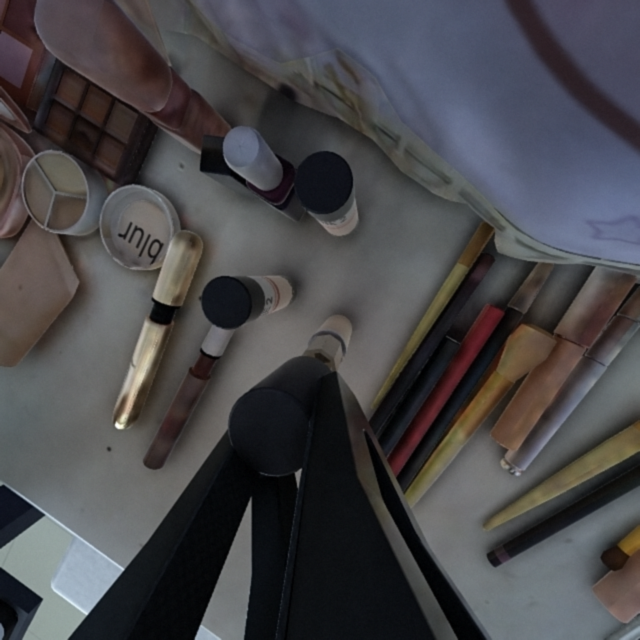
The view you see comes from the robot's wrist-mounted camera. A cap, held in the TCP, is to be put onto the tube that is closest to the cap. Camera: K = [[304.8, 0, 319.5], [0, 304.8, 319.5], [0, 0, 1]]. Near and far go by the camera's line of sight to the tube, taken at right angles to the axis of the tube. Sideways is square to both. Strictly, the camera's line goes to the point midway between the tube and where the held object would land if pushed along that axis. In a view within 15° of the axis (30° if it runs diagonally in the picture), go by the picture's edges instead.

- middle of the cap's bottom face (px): (306, 386)
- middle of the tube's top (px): (316, 368)
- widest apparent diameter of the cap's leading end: 65 px
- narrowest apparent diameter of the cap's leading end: 60 px
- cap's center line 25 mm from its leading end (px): (276, 424)
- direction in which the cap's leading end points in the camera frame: [0.20, -0.11, 0.97]
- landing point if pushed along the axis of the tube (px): (315, 368)
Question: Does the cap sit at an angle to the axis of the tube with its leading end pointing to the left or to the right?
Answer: right
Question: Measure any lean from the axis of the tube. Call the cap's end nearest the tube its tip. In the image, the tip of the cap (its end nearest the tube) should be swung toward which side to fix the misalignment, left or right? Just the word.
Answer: left
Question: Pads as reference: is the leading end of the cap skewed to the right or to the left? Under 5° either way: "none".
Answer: none
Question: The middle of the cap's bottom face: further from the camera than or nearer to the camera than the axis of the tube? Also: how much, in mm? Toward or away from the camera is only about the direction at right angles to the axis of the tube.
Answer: further, 0.1 mm
